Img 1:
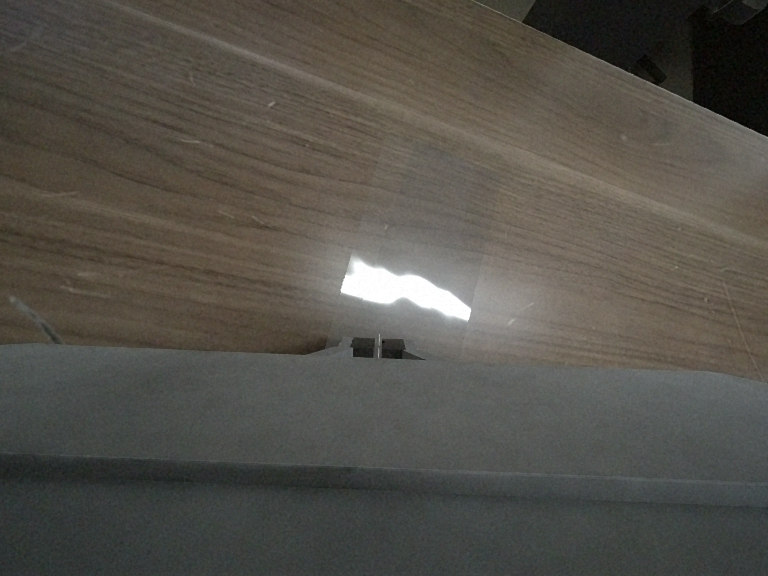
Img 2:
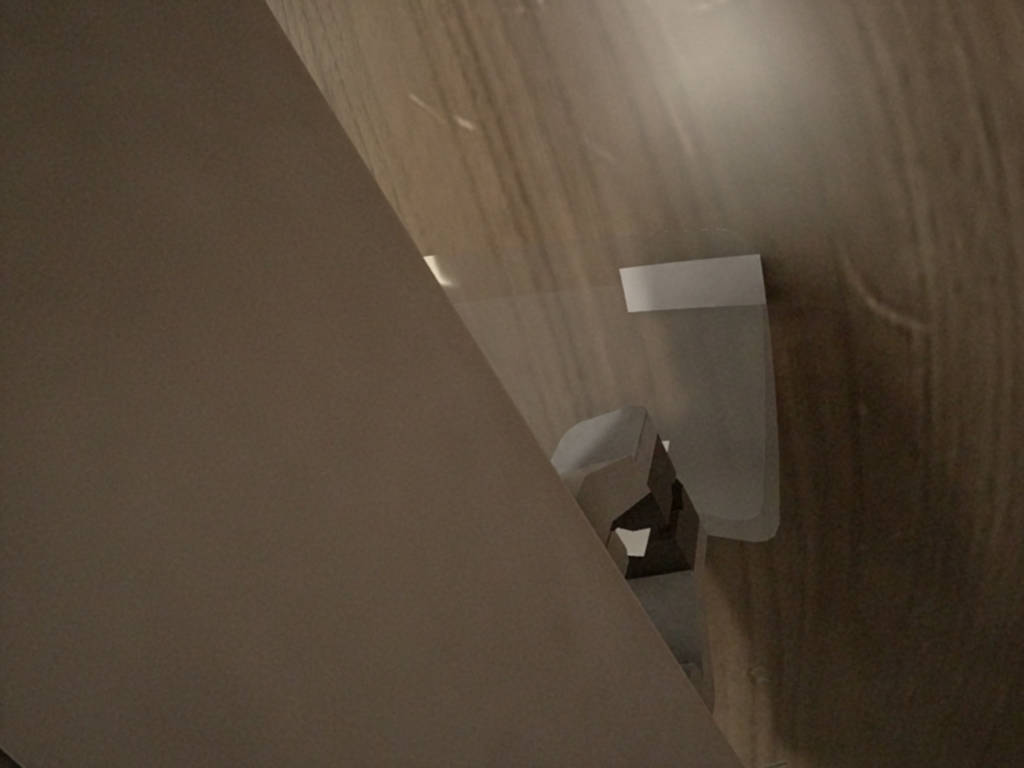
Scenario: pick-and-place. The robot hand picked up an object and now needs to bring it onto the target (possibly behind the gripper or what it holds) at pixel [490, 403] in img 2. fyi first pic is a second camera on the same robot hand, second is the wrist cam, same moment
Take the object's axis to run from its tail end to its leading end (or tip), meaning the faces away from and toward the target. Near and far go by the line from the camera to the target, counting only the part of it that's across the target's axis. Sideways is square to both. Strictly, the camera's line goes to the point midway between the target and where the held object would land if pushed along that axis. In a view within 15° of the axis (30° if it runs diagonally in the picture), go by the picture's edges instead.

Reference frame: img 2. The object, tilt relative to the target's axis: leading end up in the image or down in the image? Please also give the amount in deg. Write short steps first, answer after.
Leading end at (470, 365)
10 mm back along its center line: (443, 380)
If it were straight, that would be at (443, 380)
The difference has a component of 0.6 px up in the image
At about 3.99 px/mm, that's 0.6 / 3.99 = 0.2 mm
Its tail end leans asin(0.2 / 10) = 1° that way, so its leading end points down in the image
Final answer: Down, 1°
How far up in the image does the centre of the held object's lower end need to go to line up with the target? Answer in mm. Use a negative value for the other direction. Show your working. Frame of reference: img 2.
Leading end at (470, 365), target at (490, 403)
Gap along the axis ≈ 2.6 mm
Pushed straight on, it lands at (476, 362)
Its miss has a component of 42.6 px up in the image
Scale that way ≈ 3.72 px/mm
Offset = 42.6 / 3.72 = 11.5 mm
Final answer: -11.5
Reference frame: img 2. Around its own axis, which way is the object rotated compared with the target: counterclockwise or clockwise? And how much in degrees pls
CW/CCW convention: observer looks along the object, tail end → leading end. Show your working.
Across its leading end, its midline runs from (444, 253) to (493, 464)
Matched to the target, that would run from (439, 254) to (499, 465)
So it's rolled about 4° clockwise
Final answer: Clockwise, 4°
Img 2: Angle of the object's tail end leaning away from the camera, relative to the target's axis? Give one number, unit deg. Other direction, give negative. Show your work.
If it were straight, the object would be seen about 50° from end-on
It's seen about 50° from end-on
Its tail end leans 50 - 50 = 0°
Final answer: 0
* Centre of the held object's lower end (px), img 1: (429, 267)
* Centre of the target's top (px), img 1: (407, 263)
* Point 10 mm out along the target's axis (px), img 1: (413, 258)
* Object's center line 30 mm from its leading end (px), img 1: (455, 251)
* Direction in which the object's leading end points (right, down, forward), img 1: [-0.21, 0.15, 0.96]
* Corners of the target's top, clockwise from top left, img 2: (318, 315), (761, 252), (781, 546), (373, 468)
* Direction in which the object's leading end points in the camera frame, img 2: [0.63, -0.38, 0.68]
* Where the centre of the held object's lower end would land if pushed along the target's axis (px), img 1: (427, 268)
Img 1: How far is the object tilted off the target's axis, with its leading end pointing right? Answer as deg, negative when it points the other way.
-1
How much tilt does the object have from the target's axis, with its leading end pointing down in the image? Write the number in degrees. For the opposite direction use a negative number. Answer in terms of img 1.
1
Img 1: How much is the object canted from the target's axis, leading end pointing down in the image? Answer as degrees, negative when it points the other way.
1
